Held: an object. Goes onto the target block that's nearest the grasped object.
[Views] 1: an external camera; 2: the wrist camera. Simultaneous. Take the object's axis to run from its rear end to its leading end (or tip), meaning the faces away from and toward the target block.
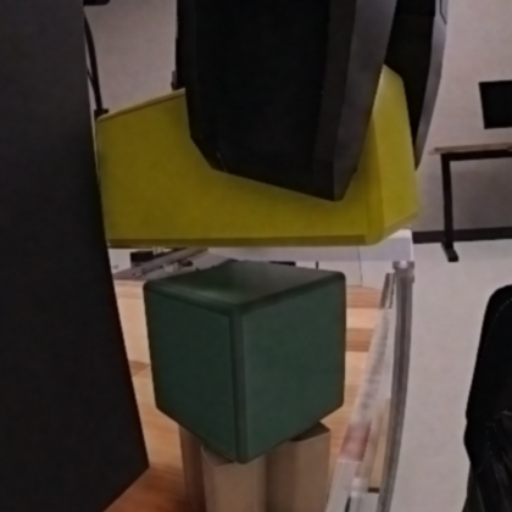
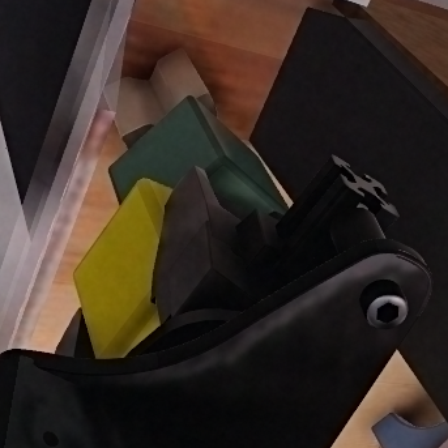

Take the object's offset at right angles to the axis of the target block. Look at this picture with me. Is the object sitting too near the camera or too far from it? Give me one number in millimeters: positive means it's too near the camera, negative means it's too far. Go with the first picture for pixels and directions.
-3.2 mm
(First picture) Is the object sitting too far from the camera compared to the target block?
Yes
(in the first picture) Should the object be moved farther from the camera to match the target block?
No
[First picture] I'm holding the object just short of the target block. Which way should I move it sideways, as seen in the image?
Left.
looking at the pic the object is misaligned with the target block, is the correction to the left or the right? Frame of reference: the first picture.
to the left
